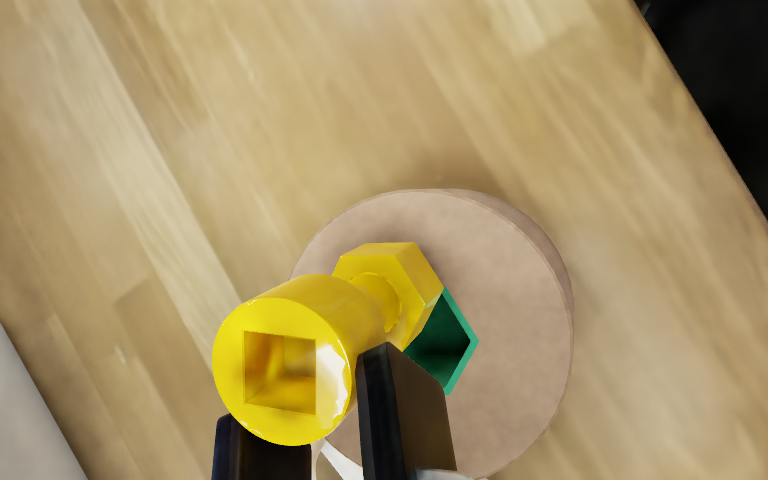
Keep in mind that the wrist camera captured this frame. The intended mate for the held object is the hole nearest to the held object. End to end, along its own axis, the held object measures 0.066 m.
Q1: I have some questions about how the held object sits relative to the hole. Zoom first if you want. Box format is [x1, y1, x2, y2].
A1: [180, 150, 500, 470]
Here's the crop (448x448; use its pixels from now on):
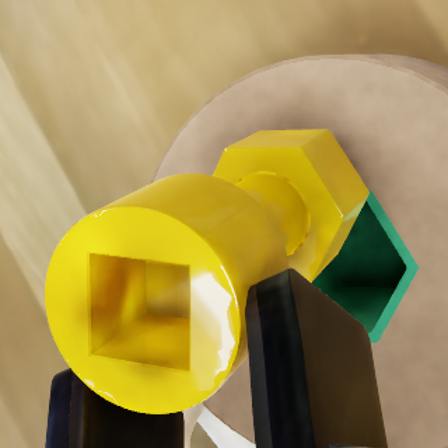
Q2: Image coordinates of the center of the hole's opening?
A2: (331, 266)
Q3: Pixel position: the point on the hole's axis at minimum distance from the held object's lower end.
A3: (328, 268)
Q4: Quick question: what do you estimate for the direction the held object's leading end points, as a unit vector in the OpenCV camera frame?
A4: [0.33, -0.17, 0.93]
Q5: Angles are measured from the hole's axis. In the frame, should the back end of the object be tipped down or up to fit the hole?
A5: up
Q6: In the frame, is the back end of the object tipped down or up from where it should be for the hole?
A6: down
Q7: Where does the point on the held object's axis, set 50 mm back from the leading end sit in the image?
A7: (192, 273)
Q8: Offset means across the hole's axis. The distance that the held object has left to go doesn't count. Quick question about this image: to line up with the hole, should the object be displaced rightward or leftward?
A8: It should be displaced rightward.
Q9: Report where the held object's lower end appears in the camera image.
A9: (299, 191)
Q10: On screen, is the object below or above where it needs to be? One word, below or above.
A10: above
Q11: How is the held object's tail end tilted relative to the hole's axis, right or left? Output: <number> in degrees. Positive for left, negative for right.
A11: 3
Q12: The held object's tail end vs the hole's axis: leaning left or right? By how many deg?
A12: Left, 3°
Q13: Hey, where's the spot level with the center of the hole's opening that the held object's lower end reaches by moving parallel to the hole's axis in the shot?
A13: (301, 190)
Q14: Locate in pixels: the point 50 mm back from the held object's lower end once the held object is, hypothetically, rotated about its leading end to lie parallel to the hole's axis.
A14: (206, 242)
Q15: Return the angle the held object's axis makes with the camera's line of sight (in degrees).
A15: 23°
